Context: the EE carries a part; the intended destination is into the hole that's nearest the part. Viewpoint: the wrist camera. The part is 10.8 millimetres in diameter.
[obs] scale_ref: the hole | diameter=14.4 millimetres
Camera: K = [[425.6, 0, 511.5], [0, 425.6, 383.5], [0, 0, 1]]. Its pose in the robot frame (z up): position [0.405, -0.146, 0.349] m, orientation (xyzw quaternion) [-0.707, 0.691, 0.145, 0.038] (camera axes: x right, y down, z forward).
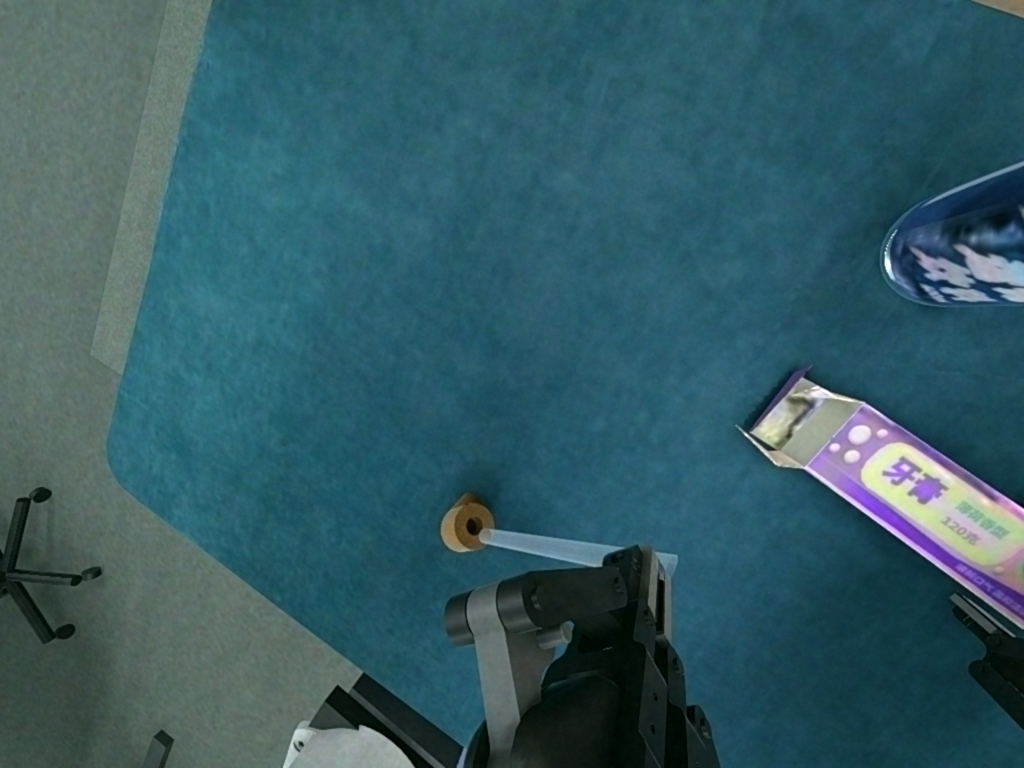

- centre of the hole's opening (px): (474, 525)
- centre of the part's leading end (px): (485, 535)
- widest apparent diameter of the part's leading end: 15 px
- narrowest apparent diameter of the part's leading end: 13 px
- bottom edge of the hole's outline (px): (476, 535)
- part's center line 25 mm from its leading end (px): (499, 538)
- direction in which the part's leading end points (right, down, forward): [-0.47, 0.23, 0.85]
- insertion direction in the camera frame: [-0.50, 0.36, 0.79]
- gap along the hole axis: 10.1 mm
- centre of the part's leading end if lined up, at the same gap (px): (480, 524)
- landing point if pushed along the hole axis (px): (479, 536)
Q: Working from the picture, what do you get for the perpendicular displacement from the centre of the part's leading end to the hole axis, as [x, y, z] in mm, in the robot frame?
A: [7.9, 4.4, -1.4]
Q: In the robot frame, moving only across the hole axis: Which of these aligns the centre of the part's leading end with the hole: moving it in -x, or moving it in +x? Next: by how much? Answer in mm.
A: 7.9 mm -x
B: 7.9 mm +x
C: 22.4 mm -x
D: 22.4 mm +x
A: B
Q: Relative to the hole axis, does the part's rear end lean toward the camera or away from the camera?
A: toward
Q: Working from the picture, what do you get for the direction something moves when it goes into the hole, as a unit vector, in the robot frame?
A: [-0.48, 0.67, -0.57]
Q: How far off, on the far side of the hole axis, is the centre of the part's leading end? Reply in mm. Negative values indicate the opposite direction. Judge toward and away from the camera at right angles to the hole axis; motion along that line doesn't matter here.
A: +2.6
